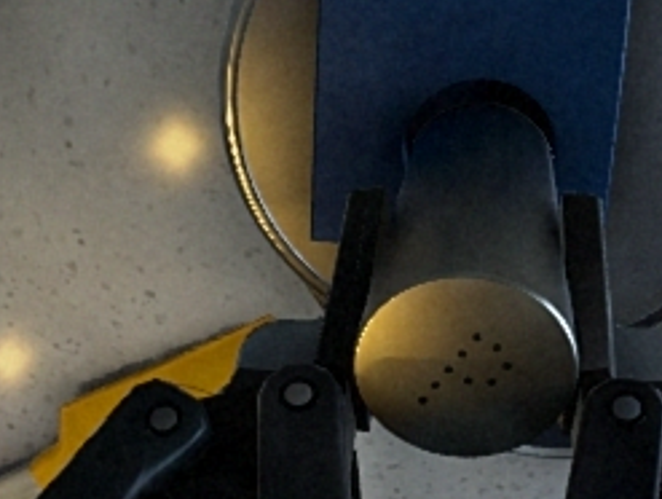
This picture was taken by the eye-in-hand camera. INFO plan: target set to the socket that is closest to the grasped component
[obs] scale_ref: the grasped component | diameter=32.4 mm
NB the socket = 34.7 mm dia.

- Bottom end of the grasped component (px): [480, 171]
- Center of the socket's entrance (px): [480, 153]
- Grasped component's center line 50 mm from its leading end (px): [472, 273]
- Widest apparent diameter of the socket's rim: 154 px
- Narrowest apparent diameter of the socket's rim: 144 px
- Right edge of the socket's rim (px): [556, 145]
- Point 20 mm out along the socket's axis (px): [483, 185]
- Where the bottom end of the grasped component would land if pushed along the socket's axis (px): [479, 164]
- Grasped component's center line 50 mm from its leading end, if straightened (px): [490, 271]
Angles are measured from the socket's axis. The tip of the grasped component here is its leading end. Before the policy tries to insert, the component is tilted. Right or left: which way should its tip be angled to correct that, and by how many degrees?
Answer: Left, 3 degrees
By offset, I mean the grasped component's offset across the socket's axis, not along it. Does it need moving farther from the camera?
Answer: No.
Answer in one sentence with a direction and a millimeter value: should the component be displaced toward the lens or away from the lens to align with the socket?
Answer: It should be displaced 3 mm toward the lens.
